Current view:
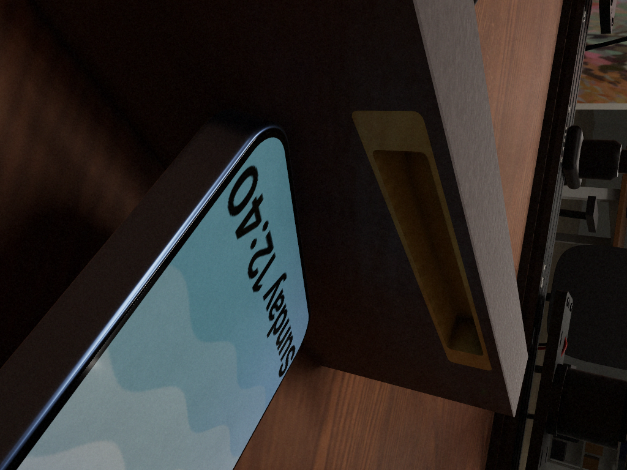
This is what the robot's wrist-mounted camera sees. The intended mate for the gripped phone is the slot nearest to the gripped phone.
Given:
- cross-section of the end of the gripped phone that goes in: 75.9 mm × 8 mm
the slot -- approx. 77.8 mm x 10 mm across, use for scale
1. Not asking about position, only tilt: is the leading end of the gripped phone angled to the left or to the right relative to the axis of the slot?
right
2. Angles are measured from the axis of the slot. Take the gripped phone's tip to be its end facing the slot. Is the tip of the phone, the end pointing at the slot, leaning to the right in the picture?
Yes
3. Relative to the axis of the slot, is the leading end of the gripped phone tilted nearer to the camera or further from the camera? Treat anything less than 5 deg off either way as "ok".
ok
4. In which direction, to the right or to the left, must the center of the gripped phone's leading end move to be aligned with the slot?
right
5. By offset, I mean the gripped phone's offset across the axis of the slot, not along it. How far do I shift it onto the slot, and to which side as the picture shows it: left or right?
32.5 mm to the right
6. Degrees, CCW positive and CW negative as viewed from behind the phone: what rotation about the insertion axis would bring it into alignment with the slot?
17.3°
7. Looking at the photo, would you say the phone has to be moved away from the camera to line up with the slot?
Yes
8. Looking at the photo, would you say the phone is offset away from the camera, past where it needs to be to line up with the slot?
No
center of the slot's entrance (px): [439, 274]
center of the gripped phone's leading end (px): [286, 234]
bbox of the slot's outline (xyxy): [370, 149, 484, 356]
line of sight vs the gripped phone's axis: 62.9 deg
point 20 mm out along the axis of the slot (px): [412, 357]
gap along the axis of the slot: 10.7 mm
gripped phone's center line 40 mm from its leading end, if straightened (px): [189, 427]
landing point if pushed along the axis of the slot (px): [307, 193]
